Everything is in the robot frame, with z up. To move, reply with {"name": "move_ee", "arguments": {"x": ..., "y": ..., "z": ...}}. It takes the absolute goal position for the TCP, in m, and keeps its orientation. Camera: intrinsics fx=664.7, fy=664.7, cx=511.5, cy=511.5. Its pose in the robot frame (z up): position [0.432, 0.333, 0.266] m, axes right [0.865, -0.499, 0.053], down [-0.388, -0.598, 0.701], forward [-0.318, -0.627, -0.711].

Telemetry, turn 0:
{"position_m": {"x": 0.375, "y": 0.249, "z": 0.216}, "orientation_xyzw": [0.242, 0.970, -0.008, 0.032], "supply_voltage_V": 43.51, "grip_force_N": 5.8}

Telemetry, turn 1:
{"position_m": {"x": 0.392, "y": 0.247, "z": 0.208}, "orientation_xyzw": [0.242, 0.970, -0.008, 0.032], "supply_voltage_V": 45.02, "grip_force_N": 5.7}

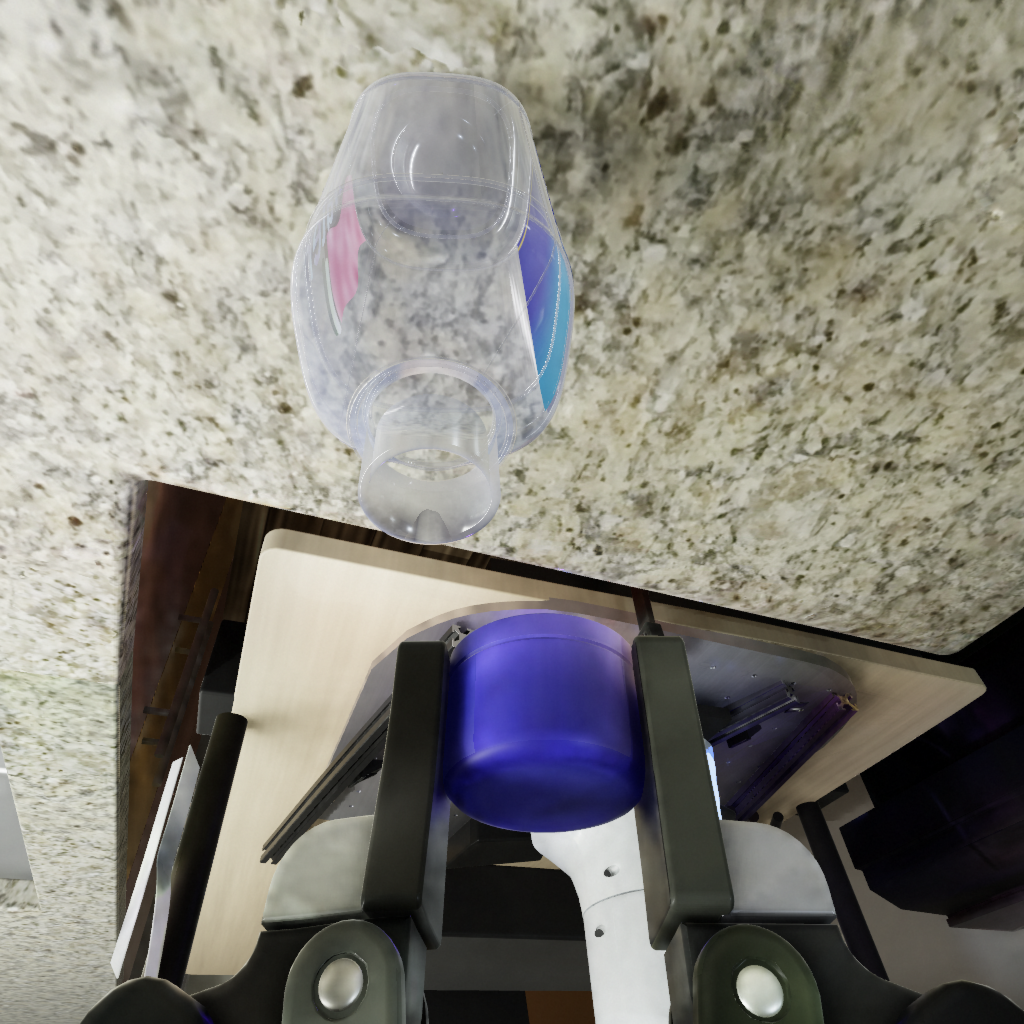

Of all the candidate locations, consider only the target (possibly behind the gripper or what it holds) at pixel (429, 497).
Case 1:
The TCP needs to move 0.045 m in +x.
{"name": "move_ee", "arguments": {"x": 0.437, "y": 0.247, "z": 0.208}}

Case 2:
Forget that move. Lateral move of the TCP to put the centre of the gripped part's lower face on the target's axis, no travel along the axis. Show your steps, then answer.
Now at {"x": 0.392, "y": 0.247, "z": 0.208}
Move by {"x": -0.008, "y": 0.022, "z": 0.000}
x: 0.392 - 0.008 = 0.384
y: 0.247 + 0.022 = 0.269
z: 0.208 + 0.000 = 0.208
So: {"name": "move_ee", "arguments": {"x": 0.384, "y": 0.269, "z": 0.208}}
